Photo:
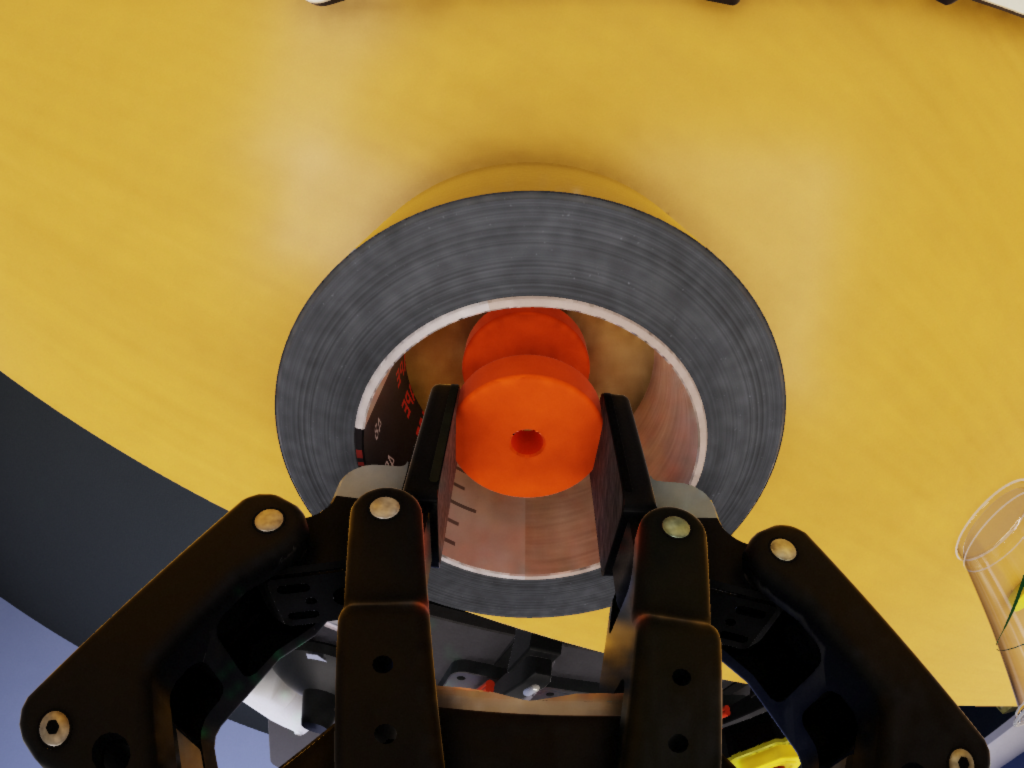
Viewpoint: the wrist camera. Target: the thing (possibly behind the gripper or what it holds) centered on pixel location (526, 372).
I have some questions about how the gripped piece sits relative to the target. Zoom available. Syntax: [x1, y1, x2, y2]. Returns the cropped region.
[410, 230, 670, 490]
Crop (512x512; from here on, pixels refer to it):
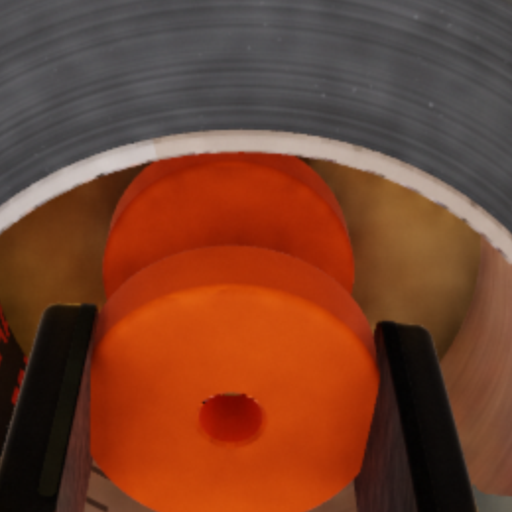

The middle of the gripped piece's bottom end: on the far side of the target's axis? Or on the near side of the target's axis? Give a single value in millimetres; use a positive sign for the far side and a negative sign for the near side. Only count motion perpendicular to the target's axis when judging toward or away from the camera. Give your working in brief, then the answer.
Leading end at (231, 369), target at (228, 280)
Gap along the axis ≈ 22.5 mm
Pushed straight on, it lands at (230, 281)
Its miss has a component of 0.6 px to the far side
Scale that way ≈ 6.18 px/mm
Offset = 0.6 / 6.18 = 0.1 mm
=> 0.1

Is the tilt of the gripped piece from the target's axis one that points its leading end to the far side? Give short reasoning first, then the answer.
If it were straight, the gripped piece would be seen about 34° from end-on
It's seen about 36° from end-on
Its back end leans 36 - 34 = 2° to the far side, so its leading end points to the near side
=> no
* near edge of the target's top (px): (227, 161)
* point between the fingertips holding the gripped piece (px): (231, 377)
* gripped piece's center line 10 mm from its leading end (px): (230, 420)
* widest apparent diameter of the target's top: 252 px
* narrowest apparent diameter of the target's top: 220 px
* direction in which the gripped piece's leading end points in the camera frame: [0.03, -0.54, 0.84]
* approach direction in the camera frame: [0.02, -0.50, 0.86]
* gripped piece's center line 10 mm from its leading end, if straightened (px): (231, 417)
